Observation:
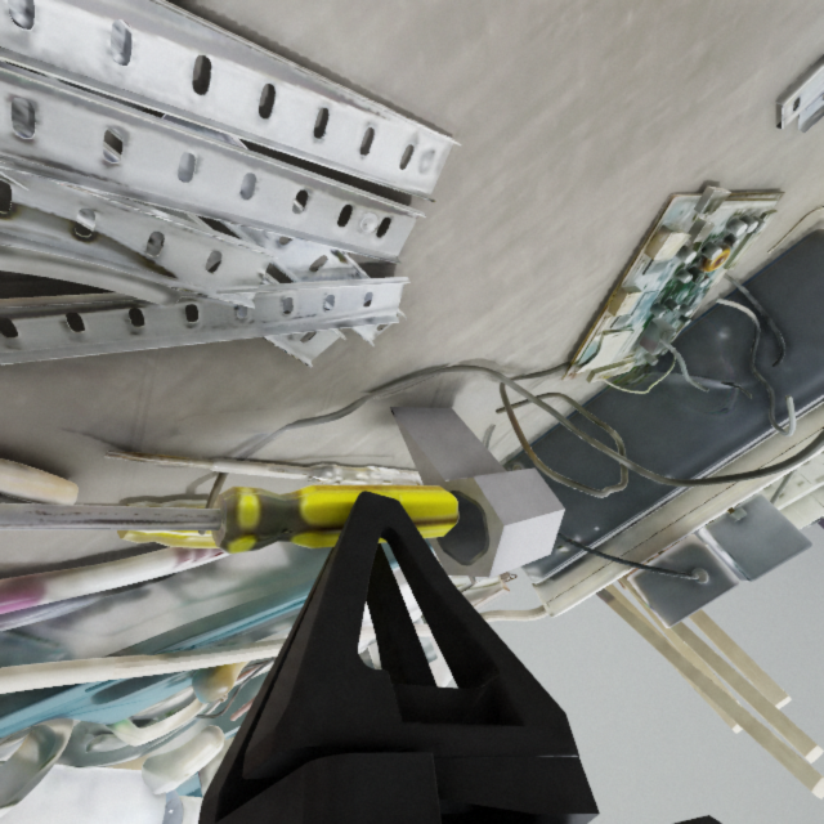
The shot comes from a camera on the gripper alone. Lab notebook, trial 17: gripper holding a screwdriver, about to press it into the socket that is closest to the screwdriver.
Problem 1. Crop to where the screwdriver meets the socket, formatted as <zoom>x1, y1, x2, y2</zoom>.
<zoom>280, 400, 540, 660</zoom>
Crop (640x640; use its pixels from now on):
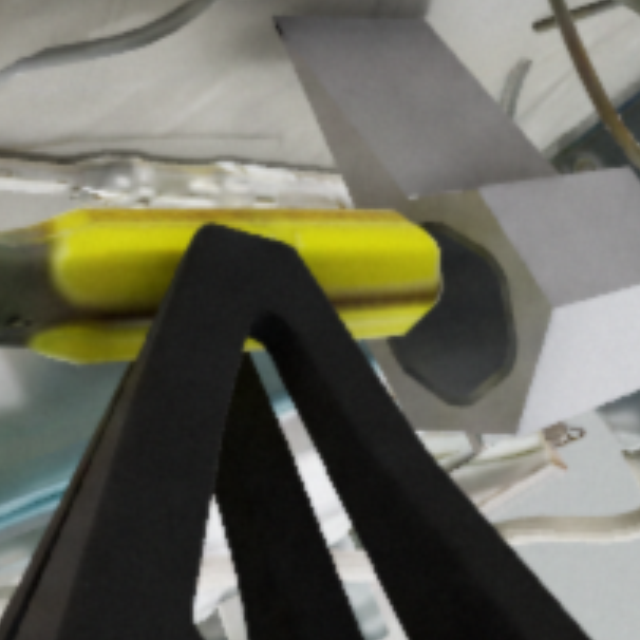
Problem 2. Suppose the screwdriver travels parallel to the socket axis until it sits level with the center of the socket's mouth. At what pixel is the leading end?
[433, 269]
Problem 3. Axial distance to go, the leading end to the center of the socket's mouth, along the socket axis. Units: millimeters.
3 mm
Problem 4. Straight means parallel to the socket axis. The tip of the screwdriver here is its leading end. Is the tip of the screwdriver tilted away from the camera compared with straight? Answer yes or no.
no
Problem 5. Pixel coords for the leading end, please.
[420, 272]
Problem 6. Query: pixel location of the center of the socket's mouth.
[443, 312]
